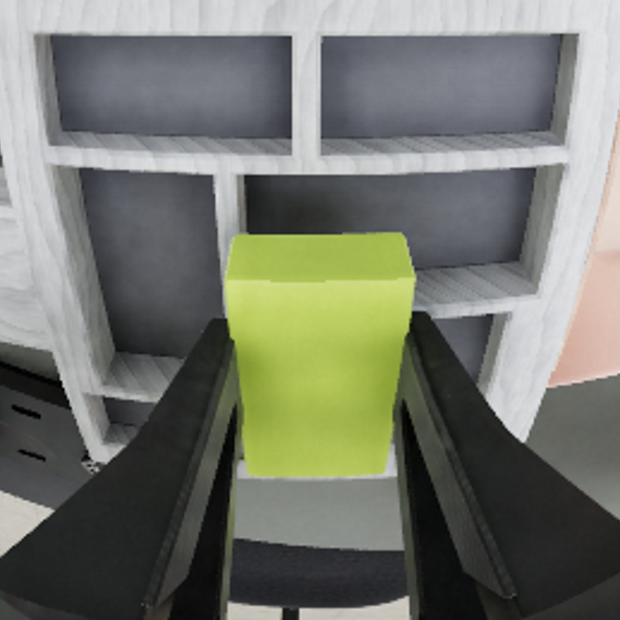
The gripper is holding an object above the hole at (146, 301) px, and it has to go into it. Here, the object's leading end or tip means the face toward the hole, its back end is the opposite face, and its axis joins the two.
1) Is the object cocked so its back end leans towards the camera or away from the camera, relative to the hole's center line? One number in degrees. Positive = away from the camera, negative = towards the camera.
1.7
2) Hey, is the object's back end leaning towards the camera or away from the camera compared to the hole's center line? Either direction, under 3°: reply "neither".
neither
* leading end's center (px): (317, 349)
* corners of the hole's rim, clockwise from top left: (46, 163), (216, 174), (234, 401), (98, 387)
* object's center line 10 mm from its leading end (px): (317, 388)
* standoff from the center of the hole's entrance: 7.3 mm
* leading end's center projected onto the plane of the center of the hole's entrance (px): (316, 325)
